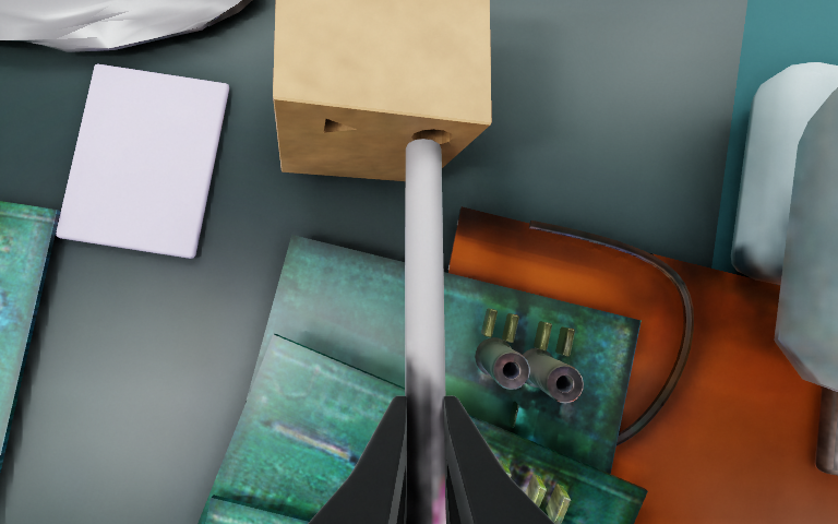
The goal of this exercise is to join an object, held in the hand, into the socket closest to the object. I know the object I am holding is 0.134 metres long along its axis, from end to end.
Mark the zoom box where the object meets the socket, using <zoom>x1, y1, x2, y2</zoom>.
<zoom>320, 70, 530, 280</zoom>
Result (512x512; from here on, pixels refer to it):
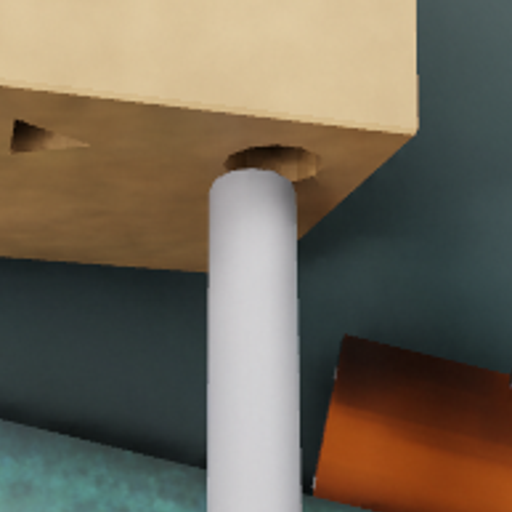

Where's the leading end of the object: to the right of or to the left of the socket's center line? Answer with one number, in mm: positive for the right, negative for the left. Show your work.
Leading end at [252, 187], socket at [273, 164]
Gap along the axis ≈ 1.9 mm
Pushed straight in, it lands at [252, 171]
Its miss has a component of 21.6 px to the left
Scale that way ≈ 8.72 px/mm
Offset = 21.6 / 8.72 = 2.5 mm
Answer: -2.5

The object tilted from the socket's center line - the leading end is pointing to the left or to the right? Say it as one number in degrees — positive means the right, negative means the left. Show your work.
Leading end at [252, 187]
30 mm back along its center line: [254, 439]
If it were straight, that would be at [252, 447]
The difference has a component of 1.9 px to the right
At about 9.02 px/mm, that's 1.9 / 9.02 = 0.2 mm
Its back end leans asin(0.2 / 30) = 0° that way
Answer: 0

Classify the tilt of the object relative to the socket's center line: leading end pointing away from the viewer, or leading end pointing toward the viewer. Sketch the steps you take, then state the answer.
If it were straight, the object would be seen about 70° from end-on
It's seen about 62° from end-on
Its back end leans 70 - 62 = 8° toward the viewer, so its leading end points away from the viewer
Answer: away

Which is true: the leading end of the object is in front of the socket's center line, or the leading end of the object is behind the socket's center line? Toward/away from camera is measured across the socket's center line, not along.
behind

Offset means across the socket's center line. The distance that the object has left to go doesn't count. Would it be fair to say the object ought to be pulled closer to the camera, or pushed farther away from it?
pulled

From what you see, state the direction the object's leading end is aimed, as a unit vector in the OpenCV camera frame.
[0.00, -0.97, 0.23]

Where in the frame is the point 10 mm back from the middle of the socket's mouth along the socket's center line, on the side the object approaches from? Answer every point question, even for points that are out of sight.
[274, 251]

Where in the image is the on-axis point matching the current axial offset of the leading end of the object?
[273, 181]
